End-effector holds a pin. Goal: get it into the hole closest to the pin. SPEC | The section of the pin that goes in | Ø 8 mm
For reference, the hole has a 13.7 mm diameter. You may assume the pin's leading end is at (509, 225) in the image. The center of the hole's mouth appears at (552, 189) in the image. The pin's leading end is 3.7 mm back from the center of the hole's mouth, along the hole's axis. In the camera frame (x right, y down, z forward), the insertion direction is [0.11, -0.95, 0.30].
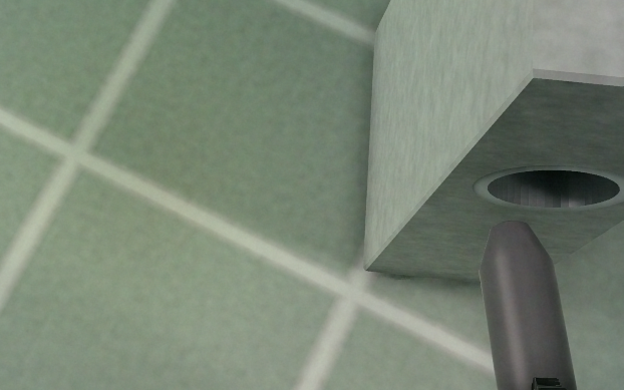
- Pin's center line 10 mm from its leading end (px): (523, 310)
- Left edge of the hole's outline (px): (487, 188)
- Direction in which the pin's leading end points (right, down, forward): [-0.01, -0.90, 0.43]
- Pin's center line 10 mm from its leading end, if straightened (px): (508, 312)
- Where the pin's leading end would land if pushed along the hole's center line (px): (509, 195)
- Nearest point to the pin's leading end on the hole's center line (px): (552, 221)
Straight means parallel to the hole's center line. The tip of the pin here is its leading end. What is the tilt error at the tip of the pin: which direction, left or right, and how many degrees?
Left, 9.2°
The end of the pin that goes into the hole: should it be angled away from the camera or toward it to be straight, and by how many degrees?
Toward the camera, 4.8°
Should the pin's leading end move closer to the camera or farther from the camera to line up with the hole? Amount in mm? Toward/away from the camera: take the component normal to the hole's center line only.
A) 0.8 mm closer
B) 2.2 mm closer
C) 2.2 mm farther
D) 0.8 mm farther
B
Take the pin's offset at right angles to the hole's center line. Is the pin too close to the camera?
No.
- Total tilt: 10.4 deg
